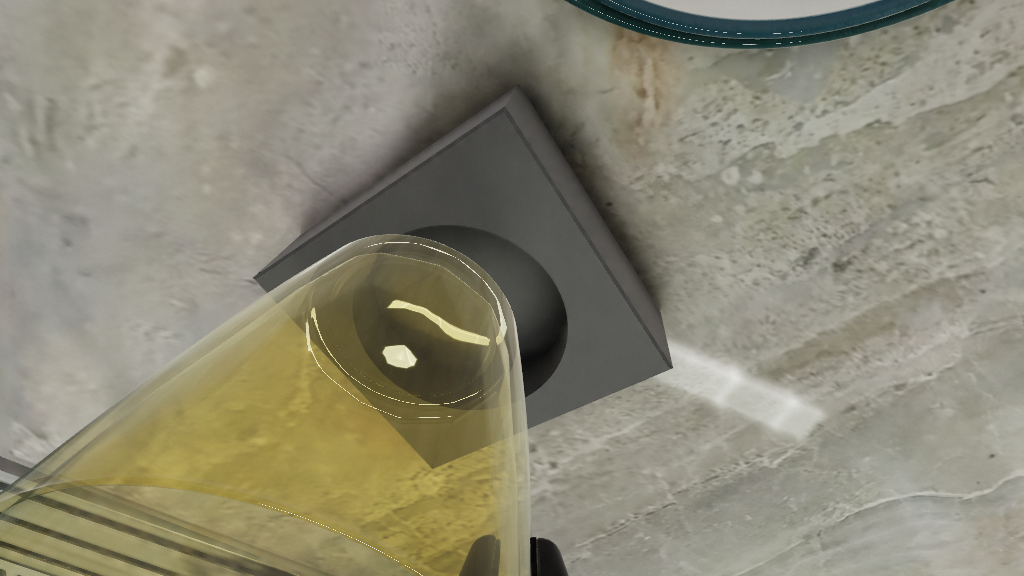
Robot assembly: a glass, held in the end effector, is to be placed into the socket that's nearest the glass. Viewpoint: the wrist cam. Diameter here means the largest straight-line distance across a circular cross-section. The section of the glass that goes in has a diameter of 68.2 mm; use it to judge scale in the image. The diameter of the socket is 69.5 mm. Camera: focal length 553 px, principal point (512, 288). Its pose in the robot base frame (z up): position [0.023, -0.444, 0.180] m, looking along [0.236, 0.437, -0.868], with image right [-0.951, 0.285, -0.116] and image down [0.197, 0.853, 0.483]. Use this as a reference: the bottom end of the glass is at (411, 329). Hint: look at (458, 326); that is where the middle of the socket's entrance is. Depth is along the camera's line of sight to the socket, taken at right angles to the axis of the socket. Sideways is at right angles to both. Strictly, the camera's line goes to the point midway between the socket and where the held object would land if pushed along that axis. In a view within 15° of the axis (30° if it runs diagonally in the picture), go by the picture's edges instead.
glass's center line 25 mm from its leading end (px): (385, 385)
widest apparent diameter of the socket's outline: 219 px
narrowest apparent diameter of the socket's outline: 179 px
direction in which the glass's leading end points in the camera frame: [0.11, -0.49, 0.86]
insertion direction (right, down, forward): [0.12, -0.48, 0.87]
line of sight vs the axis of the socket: 35°
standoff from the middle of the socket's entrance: 16.2 mm
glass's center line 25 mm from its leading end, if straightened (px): (384, 384)
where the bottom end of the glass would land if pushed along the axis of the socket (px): (425, 301)
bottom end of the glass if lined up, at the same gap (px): (447, 356)
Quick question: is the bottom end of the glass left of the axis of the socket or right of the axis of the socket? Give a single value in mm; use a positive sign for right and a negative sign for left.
-12.5
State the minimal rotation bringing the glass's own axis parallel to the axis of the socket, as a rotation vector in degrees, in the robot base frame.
[1, 0, 0]
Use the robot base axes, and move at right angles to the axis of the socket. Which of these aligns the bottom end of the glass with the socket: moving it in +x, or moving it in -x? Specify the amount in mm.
7.1 mm -x
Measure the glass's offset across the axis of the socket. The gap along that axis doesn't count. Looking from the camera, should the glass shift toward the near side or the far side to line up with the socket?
Far side
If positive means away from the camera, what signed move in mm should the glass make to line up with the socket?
+4.1 mm
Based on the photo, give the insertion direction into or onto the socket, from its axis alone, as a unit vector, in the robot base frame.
[0.00, 0.00, -1.00]
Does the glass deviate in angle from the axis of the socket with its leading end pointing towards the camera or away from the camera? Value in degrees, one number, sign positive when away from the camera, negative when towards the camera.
-1
